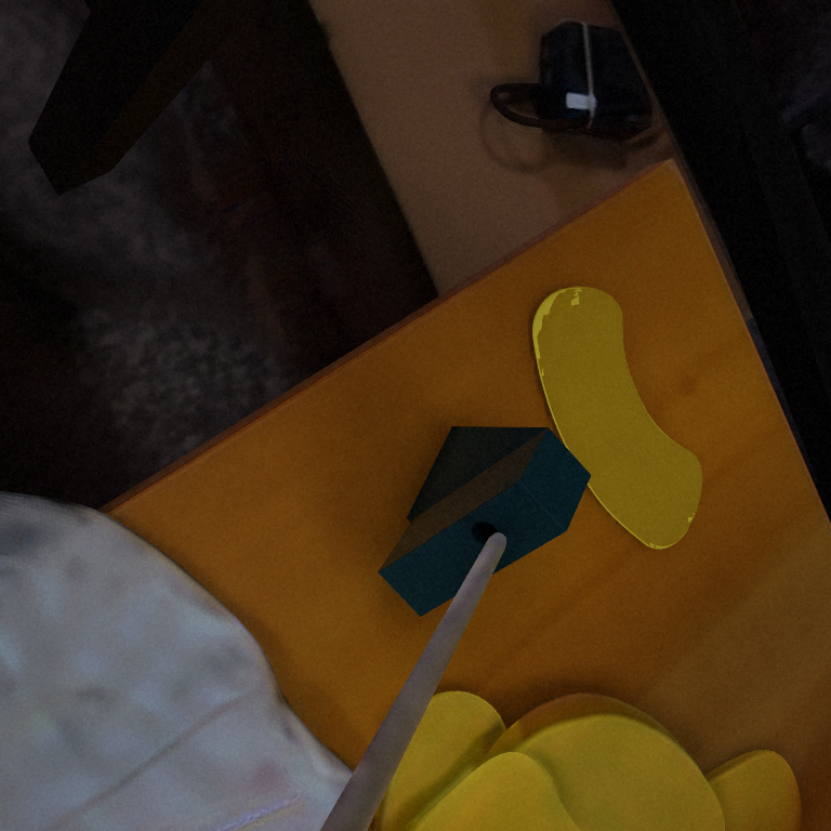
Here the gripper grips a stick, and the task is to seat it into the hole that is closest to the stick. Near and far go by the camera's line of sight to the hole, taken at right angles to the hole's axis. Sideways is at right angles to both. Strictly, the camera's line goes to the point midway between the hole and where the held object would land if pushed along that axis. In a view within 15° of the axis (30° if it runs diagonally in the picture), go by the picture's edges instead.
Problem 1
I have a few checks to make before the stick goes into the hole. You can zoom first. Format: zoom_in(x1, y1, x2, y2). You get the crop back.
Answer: zoom_in(440, 510, 550, 620)
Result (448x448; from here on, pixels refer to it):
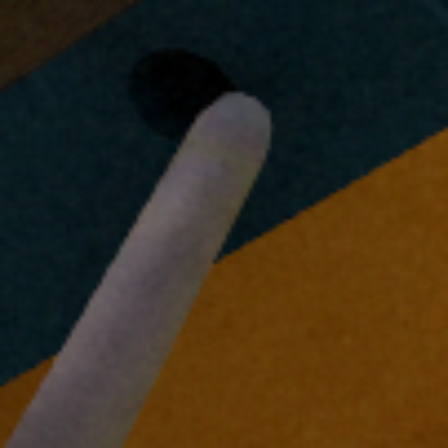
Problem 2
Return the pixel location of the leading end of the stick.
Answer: [244, 112]
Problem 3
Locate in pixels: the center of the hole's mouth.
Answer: [184, 98]
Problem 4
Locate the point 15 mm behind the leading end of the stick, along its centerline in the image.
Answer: [177, 237]
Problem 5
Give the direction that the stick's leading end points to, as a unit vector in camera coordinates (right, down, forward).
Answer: [0.34, -0.40, 0.85]
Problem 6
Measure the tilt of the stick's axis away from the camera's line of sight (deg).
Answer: 35
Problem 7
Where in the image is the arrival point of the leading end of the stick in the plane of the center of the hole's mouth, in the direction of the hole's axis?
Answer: [247, 108]
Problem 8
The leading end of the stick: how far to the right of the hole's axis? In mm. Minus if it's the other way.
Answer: 3.8
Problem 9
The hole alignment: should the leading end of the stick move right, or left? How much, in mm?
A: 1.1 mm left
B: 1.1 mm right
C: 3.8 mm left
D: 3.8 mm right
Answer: C
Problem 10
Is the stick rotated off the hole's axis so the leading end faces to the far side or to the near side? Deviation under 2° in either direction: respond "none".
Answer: far side
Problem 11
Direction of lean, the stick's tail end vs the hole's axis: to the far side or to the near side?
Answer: near side
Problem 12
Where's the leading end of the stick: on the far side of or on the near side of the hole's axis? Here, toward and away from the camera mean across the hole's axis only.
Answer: near side
